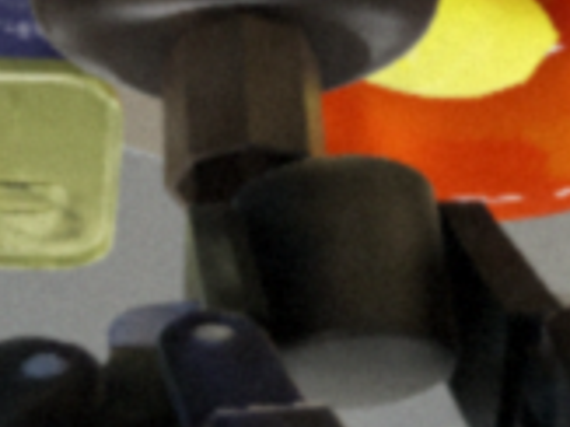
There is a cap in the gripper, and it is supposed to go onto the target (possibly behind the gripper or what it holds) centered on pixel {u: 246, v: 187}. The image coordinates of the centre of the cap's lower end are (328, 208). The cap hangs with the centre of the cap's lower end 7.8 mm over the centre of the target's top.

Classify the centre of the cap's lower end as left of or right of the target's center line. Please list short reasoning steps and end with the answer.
Leading end at (328, 208), target at (246, 187)
Gap along the axis ≈ 7.8 mm
Pushed straight on, it lands at (324, 162)
Its miss has a component of 79.3 px right
Scale that way ≈ 6.66 px/mm
Offset = 79.3 / 6.66 = 11.9 mm
Final answer: right
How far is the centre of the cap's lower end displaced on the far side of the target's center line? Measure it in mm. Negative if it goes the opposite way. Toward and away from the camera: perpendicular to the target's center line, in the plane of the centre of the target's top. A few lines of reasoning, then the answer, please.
Leading end at (328, 208), target at (246, 187)
Gap along the axis ≈ 7.8 mm
Pushed straight on, it lands at (324, 162)
Its miss has a component of 17.6 px toward the camera
Scale that way ≈ 3.37 px/mm
Offset = 17.6 / 3.37 = 5.2 mm
Final answer: -5.2
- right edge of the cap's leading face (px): (435, 198)
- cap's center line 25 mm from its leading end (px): (346, 368)
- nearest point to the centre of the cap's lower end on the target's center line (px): (249, 231)
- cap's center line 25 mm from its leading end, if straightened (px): (344, 368)
